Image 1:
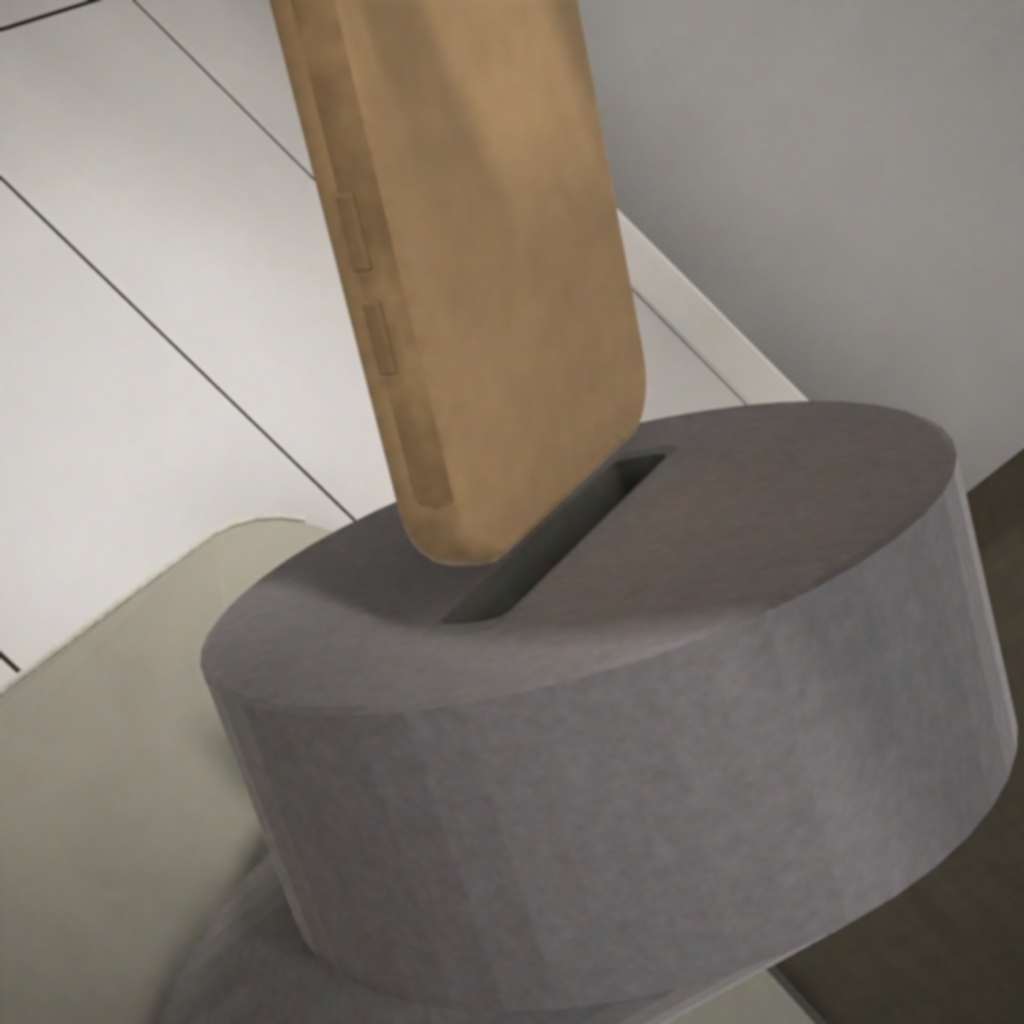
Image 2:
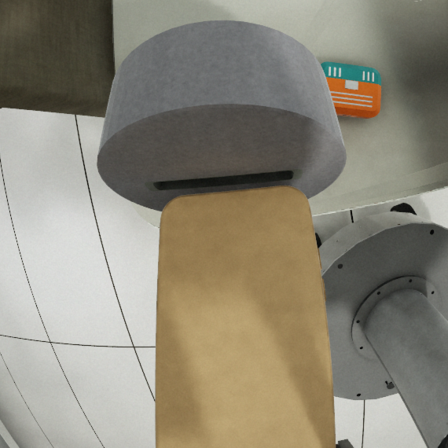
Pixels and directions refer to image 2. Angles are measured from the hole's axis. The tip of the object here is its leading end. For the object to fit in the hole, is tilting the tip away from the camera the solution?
No
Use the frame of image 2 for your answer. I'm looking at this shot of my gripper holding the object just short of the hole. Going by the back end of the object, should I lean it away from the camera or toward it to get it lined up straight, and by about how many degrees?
Away from the camera, 6°
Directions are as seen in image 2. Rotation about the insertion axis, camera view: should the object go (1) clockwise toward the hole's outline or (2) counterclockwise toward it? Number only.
2
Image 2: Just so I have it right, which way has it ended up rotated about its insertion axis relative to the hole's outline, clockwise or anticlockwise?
Clockwise
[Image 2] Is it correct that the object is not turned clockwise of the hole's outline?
No
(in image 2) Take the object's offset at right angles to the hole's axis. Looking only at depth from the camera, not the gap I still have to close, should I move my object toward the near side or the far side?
Toward the far side.
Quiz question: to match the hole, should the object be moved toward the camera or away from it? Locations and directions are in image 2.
Away from it
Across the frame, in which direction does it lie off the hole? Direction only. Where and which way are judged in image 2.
right
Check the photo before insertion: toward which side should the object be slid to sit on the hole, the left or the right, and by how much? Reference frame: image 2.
The left, 5.6 mm
